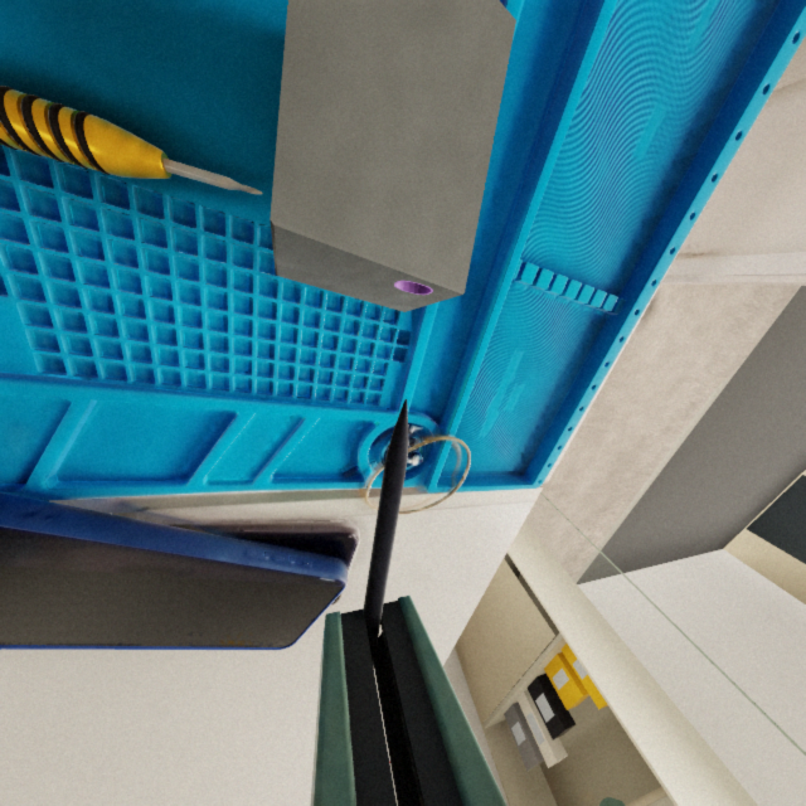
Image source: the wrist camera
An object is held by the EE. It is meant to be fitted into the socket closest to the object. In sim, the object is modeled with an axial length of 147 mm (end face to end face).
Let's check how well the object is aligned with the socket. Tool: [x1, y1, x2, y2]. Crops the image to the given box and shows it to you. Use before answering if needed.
[230, 230, 590, 590]
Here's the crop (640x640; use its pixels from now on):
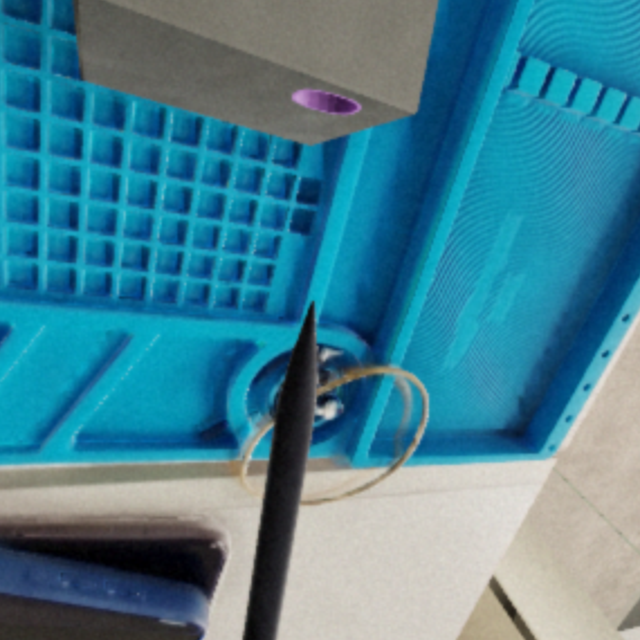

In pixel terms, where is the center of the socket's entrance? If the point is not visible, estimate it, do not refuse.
(326, 102)

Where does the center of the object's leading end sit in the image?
(313, 301)

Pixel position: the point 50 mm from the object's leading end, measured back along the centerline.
(269, 576)

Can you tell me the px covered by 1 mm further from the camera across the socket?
2.4

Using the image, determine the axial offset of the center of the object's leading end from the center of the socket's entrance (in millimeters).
28.1 mm

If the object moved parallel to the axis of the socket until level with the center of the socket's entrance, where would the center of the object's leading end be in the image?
(345, 110)

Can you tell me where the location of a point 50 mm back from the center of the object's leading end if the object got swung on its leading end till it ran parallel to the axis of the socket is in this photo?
(264, 591)

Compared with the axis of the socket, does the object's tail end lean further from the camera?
yes

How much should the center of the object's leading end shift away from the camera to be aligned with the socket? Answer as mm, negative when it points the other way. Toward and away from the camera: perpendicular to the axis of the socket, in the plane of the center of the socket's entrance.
-1.7
